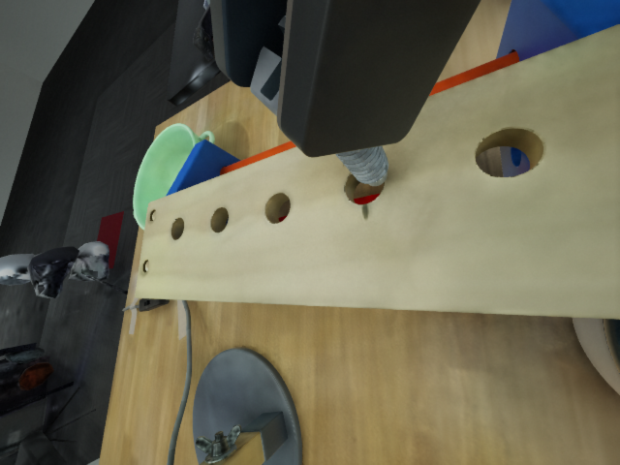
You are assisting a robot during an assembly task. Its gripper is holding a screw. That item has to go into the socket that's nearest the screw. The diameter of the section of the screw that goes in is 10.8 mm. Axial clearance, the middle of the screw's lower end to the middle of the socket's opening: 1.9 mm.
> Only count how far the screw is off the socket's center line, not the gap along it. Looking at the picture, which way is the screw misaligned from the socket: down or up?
Up
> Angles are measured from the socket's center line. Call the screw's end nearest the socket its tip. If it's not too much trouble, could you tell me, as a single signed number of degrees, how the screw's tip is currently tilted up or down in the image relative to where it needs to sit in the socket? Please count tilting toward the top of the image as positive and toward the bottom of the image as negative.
+2°
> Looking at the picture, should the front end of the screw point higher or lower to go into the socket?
lower
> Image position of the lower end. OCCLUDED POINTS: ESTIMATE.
(376, 176)
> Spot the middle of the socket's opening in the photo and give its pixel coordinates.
(363, 185)
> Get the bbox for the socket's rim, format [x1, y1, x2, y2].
[344, 166, 383, 204]
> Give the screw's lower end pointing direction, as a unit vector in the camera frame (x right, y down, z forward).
[0.49, 0.14, 0.86]
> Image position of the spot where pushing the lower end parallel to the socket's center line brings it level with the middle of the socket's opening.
(377, 178)
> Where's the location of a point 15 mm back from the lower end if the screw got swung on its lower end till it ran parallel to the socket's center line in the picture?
(364, 156)
